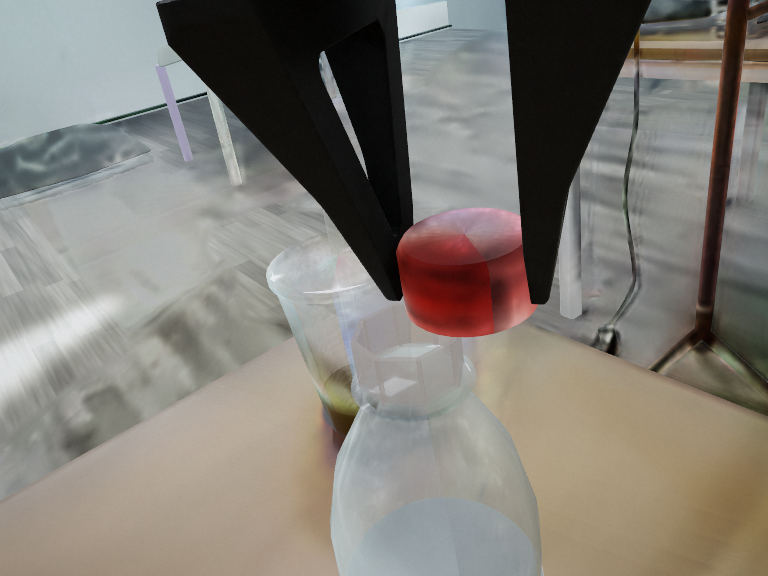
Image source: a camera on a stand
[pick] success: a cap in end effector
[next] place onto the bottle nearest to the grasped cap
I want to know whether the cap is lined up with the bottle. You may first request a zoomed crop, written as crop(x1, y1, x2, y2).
crop(220, 60, 670, 510)
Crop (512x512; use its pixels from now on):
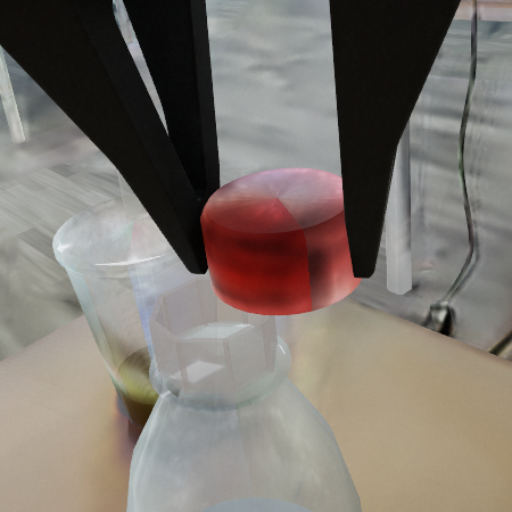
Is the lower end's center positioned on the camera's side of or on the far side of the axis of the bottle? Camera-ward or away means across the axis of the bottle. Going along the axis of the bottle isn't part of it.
far side
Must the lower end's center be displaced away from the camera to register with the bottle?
no
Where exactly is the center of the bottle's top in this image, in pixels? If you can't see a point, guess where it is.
[211, 307]
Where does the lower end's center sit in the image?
[285, 271]
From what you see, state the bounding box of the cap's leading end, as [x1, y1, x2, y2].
[211, 234, 364, 315]
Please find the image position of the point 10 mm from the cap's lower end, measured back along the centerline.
[280, 229]
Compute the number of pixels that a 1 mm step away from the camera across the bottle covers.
2.6
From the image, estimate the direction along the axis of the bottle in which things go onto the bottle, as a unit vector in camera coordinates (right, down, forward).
[0.15, 0.86, 0.48]
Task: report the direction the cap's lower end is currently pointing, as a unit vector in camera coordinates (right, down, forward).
[0.17, 0.86, 0.48]
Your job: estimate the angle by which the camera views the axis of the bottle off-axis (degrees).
57
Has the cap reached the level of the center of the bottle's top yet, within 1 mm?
no
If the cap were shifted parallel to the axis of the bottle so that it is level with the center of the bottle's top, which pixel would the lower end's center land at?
[287, 292]
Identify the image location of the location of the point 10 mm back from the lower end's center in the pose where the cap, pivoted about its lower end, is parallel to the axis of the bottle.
[281, 229]
